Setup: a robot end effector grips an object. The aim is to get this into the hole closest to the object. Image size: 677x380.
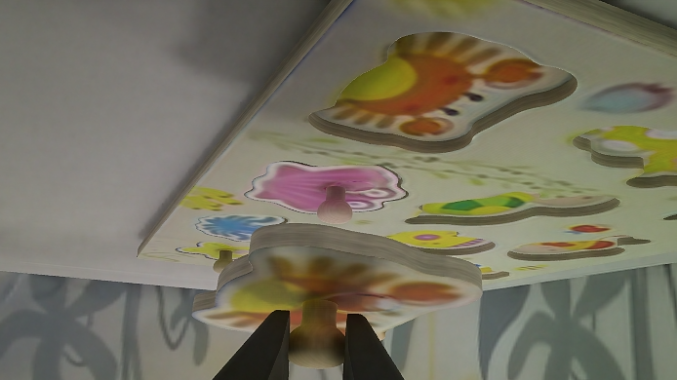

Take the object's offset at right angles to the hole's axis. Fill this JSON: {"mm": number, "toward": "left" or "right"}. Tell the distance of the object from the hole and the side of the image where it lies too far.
{"mm": 21, "toward": "left"}
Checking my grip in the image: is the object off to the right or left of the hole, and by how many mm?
Left, 21 mm
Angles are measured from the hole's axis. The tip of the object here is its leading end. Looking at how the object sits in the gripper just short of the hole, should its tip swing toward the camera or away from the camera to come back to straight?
Its tip should swing 11° toward the camera.
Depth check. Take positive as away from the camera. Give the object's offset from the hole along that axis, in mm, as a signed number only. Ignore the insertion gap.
-10
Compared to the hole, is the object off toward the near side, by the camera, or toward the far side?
Toward the near side, 10 mm.
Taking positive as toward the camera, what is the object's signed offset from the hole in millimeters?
+10 mm
